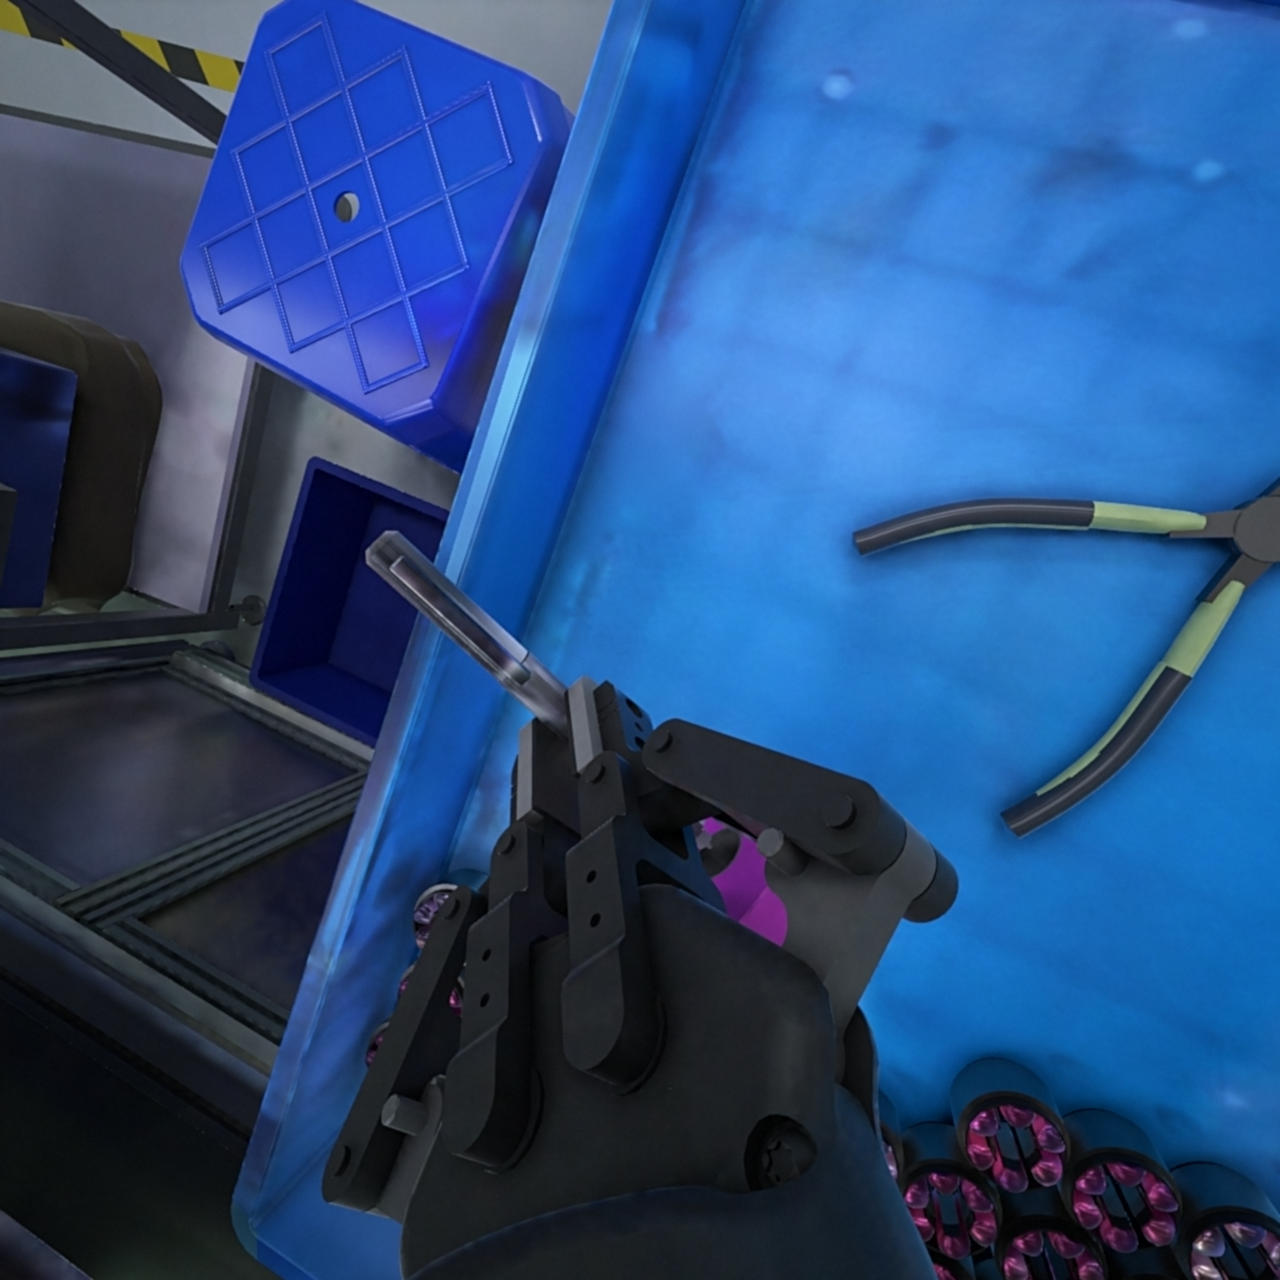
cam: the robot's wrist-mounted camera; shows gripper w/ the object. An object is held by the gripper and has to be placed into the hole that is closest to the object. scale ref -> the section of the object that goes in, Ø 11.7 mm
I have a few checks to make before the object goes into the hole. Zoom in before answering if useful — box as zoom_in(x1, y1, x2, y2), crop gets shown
zoom_in(670, 810, 770, 910)
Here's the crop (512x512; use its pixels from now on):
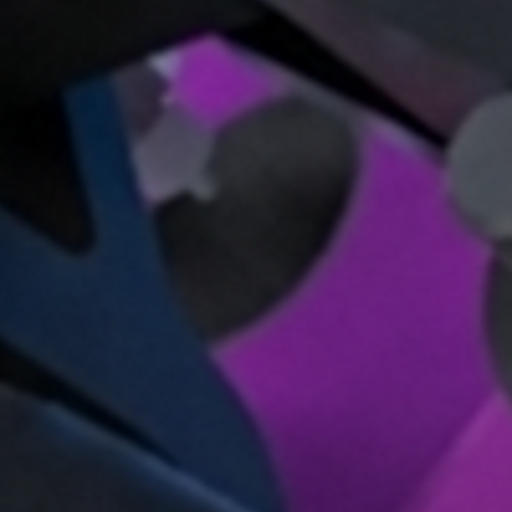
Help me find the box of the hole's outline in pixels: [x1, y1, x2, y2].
[132, 97, 357, 345]
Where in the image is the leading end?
(215, 193)
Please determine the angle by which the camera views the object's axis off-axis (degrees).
57.4°
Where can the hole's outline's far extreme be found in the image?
(185, 164)
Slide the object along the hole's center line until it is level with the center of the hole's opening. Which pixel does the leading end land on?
(229, 206)
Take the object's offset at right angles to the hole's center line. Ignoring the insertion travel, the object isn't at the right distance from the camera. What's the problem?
It's too far from the camera.
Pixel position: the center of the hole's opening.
(243, 218)
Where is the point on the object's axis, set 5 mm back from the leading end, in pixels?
(160, 142)
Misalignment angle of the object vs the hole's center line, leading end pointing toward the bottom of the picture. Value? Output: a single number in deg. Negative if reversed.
-0.5
